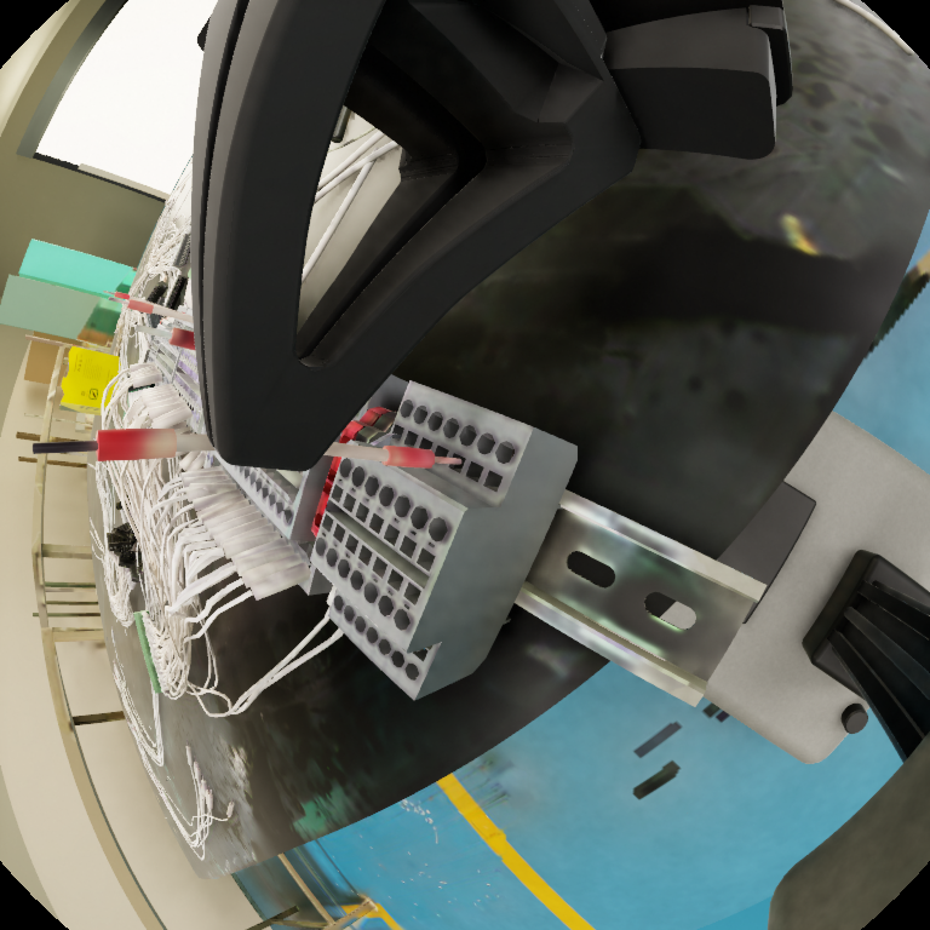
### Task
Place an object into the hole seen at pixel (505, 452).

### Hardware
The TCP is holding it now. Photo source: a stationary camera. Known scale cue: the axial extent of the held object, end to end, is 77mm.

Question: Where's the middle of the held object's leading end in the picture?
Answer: (459, 461)
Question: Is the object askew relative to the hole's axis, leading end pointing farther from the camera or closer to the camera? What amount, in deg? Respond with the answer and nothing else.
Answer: closer, 1°
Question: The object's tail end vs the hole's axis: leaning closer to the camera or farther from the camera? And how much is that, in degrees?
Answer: farther, 1°
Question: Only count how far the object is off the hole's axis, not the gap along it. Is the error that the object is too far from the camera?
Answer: Yes
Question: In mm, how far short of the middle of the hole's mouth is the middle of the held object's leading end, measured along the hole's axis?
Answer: 1.6 mm
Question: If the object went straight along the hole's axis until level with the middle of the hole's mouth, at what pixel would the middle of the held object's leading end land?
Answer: (463, 462)
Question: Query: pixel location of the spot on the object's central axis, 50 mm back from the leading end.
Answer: (229, 455)
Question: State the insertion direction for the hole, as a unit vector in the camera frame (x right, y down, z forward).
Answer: [0.56, 0.09, 0.82]
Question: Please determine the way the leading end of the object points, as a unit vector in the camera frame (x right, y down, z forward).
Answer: [0.60, 0.01, 0.80]
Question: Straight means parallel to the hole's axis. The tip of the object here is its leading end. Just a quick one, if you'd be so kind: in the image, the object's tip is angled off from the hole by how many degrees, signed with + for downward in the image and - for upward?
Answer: -5°
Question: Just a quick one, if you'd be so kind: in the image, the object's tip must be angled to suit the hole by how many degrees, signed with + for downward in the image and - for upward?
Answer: +5°
